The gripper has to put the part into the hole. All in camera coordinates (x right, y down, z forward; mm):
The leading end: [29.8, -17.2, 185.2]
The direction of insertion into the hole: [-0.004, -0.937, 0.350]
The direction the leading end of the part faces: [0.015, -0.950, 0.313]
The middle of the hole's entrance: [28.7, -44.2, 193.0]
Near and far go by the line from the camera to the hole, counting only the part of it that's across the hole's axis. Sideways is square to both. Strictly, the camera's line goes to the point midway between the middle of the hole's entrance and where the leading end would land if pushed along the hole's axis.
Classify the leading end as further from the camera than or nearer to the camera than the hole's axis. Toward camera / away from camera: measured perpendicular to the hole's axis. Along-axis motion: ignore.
further
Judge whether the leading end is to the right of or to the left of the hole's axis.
right
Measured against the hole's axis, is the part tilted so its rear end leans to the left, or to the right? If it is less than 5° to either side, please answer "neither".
neither
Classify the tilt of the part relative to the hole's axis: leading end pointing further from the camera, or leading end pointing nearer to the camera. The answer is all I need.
nearer
